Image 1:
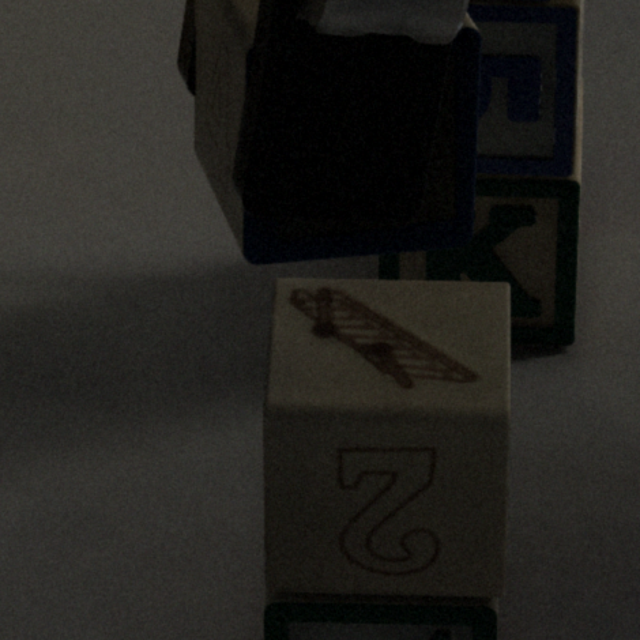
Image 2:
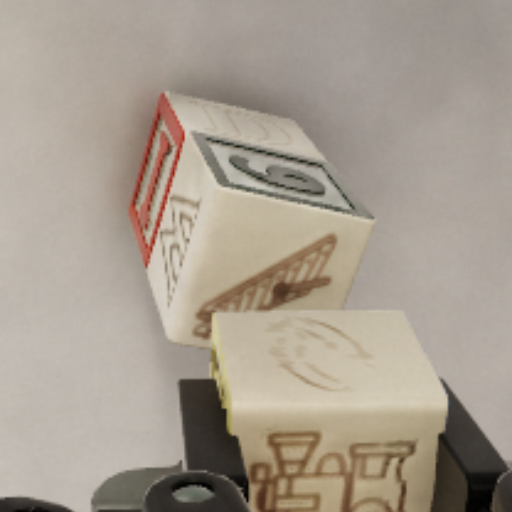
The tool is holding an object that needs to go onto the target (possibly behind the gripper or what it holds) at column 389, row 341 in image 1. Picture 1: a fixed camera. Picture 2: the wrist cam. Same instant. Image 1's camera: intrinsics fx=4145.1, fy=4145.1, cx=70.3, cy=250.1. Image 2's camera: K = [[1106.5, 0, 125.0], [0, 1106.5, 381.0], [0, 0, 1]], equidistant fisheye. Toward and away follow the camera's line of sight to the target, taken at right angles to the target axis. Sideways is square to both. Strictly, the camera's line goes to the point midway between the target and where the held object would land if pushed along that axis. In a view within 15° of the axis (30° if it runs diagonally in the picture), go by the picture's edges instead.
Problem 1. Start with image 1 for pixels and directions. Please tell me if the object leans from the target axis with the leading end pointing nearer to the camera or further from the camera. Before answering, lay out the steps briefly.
Leading end at [330, 203]
10 mm back along its center line: [332, 129]
If it were straight, that would be at [330, 133]
The difference has a component of 5.0 px further from the camera
At about 4.36 px/mm, that's 5.0 / 4.36 = 1.1 mm
Its tail end leans asin(1.1 / 10) = 6° that way, so its leading end points nearer to the camera
So: nearer
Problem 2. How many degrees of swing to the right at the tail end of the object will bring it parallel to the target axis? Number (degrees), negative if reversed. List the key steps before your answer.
Leading end at [330, 203]
10 mm back along its center line: [332, 129]
If it were straight, that would be at [330, 133]
The difference has a component of 2.0 px to the right
At about 8.27 px/mm, that's 2.0 / 8.27 = 0.2 mm
Its tail end leans asin(0.2 / 10) = 1° that way, so its leading end points to the left
So: -1
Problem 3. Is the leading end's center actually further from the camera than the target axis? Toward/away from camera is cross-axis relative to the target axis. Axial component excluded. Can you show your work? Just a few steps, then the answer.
Image 1: leading end at [330, 203], target at [389, 341]
Image 2: leading end at [302, 386], target at [273, 283]
Let g be the gap along the axis, d the offset away from image 1's camera, and s the offset to the right in image 1
s ≈ -7.3 mm
In image 1 it looks 16.8 mm out along the axis: 0.82 g + 0.57 d = 16.8
In image 2 it looks 16.8 mm out along the axis: 0.51 g - 0.57 d - 0.65 s = 16.8
Solving: g = 21.7 mm, d = -1.7 mm
So: no
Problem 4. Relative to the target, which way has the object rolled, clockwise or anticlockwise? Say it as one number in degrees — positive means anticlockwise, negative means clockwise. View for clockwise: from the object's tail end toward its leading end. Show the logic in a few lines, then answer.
Across its leading end, its midline runs from [217, 212] to [442, 193]
Matched to the target, that would run from [215, 199] to [445, 207]
So it's rolled about 15° anticlockwise
So: 15
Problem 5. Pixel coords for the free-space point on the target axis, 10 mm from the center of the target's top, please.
[389, 275]
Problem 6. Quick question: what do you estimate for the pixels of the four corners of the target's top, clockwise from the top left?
[272, 272], [512, 277], [512, 413], [261, 408]
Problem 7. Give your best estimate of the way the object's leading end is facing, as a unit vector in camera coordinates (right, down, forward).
[0.01, 0.89, 0.46]
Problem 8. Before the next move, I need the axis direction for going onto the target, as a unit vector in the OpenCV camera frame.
[0.04, 0.83, 0.55]
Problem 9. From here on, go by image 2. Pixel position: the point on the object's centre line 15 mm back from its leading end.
[317, 436]
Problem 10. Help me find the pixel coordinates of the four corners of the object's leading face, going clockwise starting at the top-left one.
[211, 308], [401, 306], [383, 457], [207, 462]
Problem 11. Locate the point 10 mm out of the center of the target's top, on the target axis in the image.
[287, 310]
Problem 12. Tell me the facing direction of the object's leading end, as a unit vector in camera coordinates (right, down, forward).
[-0.02, -0.49, 0.87]
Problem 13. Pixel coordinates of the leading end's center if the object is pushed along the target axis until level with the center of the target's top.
[270, 321]
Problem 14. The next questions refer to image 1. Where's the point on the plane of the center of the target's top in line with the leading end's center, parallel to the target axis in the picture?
[330, 348]
